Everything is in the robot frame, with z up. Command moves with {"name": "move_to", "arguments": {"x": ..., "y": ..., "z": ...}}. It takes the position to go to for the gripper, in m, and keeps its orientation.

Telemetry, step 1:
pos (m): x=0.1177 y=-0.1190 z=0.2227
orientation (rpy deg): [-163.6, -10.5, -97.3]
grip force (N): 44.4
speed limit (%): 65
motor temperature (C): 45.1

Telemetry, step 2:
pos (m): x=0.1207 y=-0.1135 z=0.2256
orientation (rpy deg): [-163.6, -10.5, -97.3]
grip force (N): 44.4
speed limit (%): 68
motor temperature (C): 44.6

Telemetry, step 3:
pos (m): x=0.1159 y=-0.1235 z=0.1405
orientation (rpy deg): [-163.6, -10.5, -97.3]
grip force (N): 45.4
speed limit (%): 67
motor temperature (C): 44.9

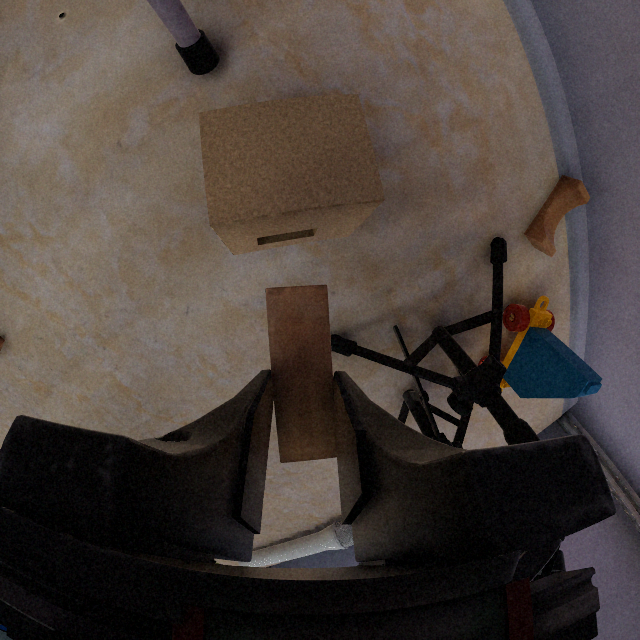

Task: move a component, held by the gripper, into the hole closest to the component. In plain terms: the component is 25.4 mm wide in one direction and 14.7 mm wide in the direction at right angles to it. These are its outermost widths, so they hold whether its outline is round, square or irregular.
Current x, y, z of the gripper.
x=0.1159 y=-0.1235 z=0.1405
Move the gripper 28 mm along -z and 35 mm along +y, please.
{"name": "move_to", "arguments": {"x": 0.1159, "y": -0.0885, "z": 0.1125}}
